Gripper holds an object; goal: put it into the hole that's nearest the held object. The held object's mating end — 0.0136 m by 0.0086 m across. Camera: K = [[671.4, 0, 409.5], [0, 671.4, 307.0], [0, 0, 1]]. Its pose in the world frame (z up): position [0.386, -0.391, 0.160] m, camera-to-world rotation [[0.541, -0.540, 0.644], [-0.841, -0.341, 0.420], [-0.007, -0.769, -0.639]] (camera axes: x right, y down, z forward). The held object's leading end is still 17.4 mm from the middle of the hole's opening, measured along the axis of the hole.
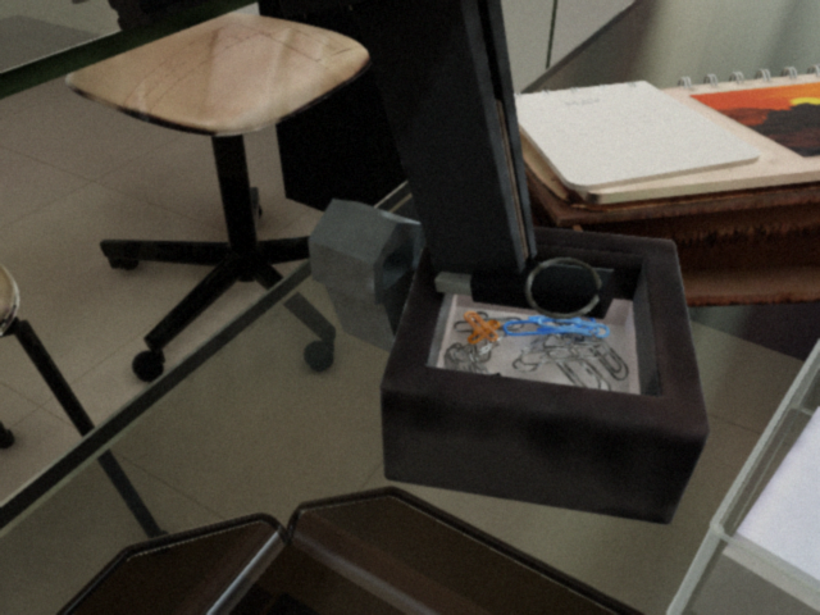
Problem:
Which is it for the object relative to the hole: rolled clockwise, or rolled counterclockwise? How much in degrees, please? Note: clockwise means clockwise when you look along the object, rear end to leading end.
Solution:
0°
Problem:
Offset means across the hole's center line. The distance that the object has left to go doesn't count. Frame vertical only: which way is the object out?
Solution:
Toward the top
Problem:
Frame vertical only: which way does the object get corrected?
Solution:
Toward the bottom
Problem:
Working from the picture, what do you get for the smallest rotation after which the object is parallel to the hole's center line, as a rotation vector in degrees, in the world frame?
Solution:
[11, 0, -6]
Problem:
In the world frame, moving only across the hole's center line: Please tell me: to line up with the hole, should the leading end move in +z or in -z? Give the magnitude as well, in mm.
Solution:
-z, 3.9 mm
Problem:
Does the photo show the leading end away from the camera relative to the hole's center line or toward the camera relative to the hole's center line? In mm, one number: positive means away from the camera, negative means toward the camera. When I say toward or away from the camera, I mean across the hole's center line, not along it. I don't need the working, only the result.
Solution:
-4.1
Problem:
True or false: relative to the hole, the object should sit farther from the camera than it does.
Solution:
True
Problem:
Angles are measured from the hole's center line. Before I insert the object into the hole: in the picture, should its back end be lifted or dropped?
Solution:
Dropped
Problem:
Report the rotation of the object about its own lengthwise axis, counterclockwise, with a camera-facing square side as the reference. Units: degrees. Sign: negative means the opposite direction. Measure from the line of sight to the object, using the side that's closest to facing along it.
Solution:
34
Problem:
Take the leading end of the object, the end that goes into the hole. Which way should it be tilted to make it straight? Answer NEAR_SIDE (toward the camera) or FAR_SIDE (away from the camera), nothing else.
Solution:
NEAR_SIDE
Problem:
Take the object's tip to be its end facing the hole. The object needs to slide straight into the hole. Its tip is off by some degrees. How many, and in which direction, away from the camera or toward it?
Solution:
3 degrees, away from the camera.
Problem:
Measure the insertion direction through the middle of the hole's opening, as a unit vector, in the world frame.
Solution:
[0.00, 1.00, 0.00]
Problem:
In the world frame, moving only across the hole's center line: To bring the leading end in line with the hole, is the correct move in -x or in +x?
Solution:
+x
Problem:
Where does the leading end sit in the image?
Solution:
x=444, y=275
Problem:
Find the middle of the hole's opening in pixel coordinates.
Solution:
x=398, y=263
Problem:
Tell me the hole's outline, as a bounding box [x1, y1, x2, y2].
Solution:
[382, 234, 413, 293]
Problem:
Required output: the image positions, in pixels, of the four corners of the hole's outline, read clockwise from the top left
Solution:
x=382, y=261, x=413, y=234, x=413, y=265, x=383, y=293
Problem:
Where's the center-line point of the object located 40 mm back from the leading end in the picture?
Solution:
x=581, y=291
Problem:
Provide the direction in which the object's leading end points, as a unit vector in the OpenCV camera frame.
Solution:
[-0.87, -0.13, 0.47]
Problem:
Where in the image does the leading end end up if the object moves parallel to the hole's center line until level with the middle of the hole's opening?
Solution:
x=394, y=256
